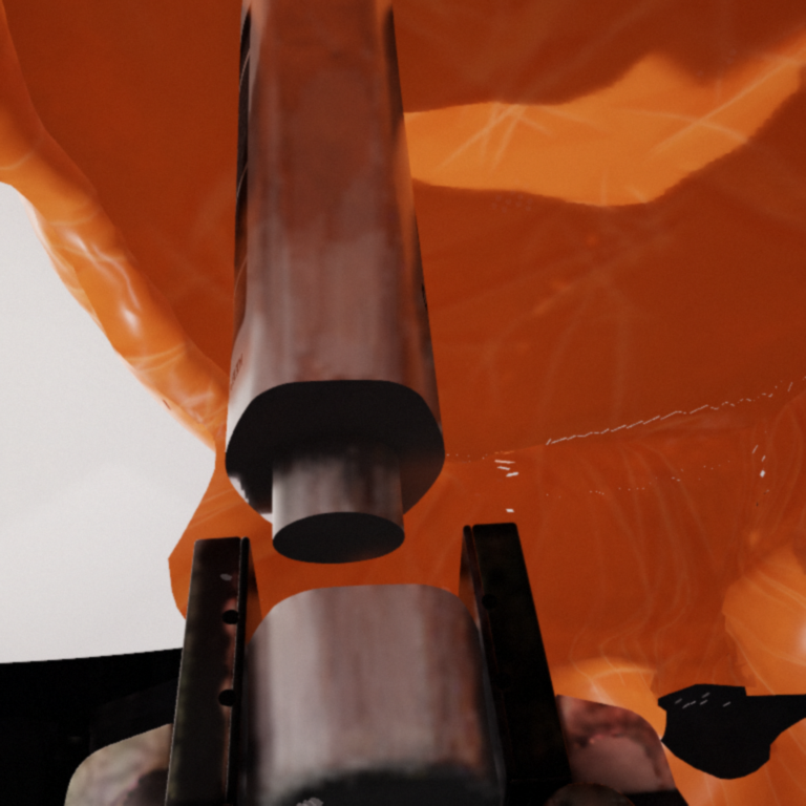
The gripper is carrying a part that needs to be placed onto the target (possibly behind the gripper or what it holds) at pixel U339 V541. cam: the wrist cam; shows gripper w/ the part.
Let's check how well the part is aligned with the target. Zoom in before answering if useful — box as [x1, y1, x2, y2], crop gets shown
[90, 316, 580, 806]
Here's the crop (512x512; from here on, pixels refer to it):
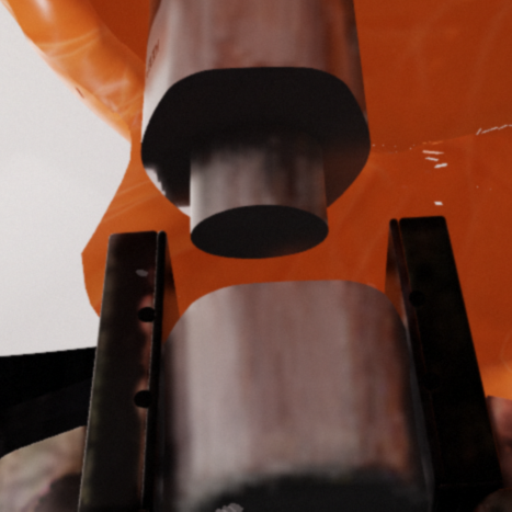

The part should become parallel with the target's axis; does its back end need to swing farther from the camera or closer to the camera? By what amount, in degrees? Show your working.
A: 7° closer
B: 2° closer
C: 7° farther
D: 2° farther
If it were straight, the part would be seen about 74° from end-on
It's seen about 67° from end-on
Its back end leans 74 - 67 = 7° closer to the camera, so its leading end points farther from the camera
So: C

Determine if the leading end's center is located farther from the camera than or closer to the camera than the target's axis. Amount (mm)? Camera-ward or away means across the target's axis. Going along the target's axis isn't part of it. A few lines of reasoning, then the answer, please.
Leading end at (285, 364), target at (259, 235)
Gap along the axis ≈ 16.5 mm
Pushed straight on, it lands at (279, 242)
Its miss has a component of 7.9 px farther from the camera
Scale that way ≈ 2.93 px/mm
Offset = 7.9 / 2.93 = 2.7 mm
So: farther, 2.7 mm

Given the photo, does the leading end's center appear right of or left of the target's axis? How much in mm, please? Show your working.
Leading end at (285, 364), target at (259, 235)
Gap along the axis ≈ 16.5 mm
Pushed straight on, it lands at (279, 242)
Its miss has a component of 18.9 px right
Scale that way ≈ 7.55 px/mm
Offset = 18.9 / 7.55 = 2.5 mm
So: right, 2.5 mm
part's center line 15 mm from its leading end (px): (292, 488)
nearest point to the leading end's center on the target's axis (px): (264, 359)
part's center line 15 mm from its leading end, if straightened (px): (291, 492)
